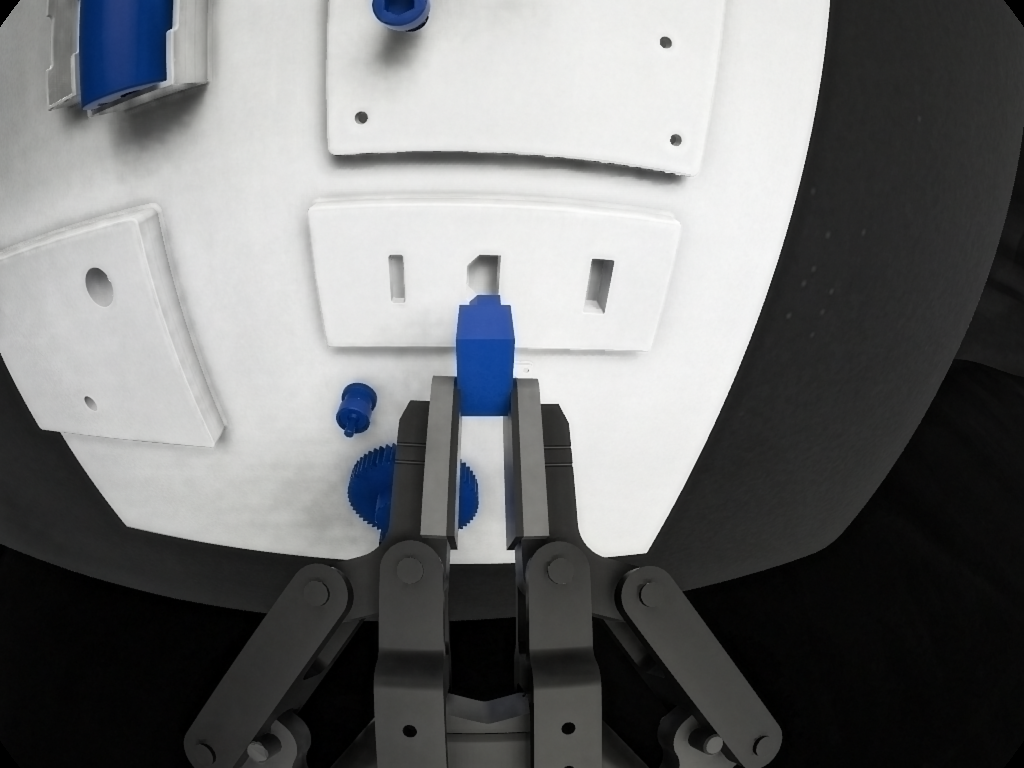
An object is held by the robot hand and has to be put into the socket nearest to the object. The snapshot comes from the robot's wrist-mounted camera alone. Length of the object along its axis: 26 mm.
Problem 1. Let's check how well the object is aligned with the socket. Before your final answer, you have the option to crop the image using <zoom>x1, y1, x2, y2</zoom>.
<zoom>370, 240, 590, 460</zoom>
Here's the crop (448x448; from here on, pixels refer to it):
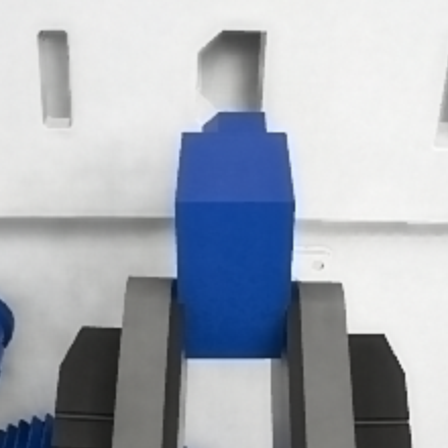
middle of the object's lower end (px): [233, 168]
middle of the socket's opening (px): [229, 87]
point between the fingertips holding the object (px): [232, 368]
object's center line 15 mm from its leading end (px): [233, 229]
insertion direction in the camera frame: [-0.08, -0.60, 0.79]
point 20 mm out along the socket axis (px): [232, 147]
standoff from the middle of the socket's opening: 22.8 mm
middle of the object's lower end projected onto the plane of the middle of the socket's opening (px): [229, 97]
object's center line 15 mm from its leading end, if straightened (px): [236, 229]
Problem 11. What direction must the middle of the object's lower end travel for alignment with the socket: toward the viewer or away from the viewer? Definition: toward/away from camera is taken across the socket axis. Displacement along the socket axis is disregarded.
toward
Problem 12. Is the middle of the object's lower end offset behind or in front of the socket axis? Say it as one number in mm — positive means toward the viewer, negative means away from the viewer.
-1.6
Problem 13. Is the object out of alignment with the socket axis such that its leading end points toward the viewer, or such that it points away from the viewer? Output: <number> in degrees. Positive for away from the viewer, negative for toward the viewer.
0.5
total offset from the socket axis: 1.6 mm
